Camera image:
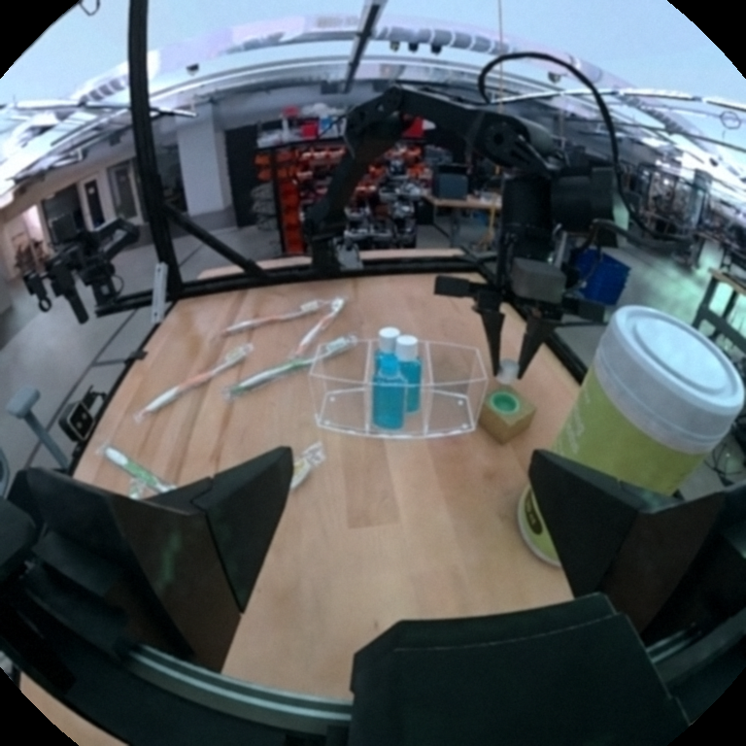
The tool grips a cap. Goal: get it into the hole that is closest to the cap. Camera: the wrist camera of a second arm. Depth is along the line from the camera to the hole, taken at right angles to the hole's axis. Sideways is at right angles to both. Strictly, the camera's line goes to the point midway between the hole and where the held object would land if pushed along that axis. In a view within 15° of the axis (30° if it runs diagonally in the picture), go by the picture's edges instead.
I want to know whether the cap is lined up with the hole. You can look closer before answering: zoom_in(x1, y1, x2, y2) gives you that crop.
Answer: zoom_in(460, 340, 560, 440)
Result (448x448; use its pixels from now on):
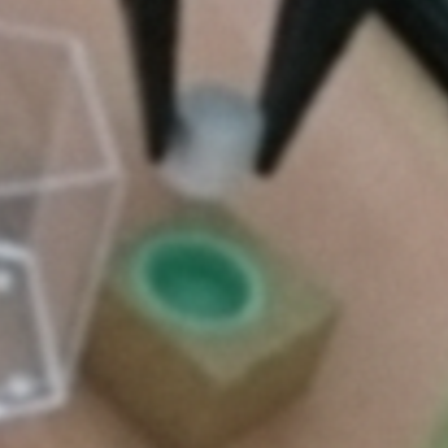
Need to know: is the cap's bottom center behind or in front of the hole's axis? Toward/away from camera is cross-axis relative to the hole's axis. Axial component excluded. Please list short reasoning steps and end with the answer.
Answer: Bottom at (202, 168), hole at (198, 280)
Gap along the axis ≈ 27.5 mm
Pushed straight in, it lands at (176, 250)
Its miss has a component of 21.6 px away from the viewer
Scale that way ≈ 2.55 px/mm
Offset = 21.6 / 2.55 = 8.5 mm
Answer: Behind
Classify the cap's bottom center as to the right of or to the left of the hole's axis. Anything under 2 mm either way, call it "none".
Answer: Left
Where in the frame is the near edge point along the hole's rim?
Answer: (186, 316)
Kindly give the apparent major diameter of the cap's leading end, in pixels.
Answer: 92 px
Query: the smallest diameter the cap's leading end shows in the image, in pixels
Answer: 56 px
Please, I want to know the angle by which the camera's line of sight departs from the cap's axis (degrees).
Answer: 53°
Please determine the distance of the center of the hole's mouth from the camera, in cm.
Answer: 38.0 cm
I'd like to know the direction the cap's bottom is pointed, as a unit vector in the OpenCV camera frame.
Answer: [0.01, 0.77, 0.63]
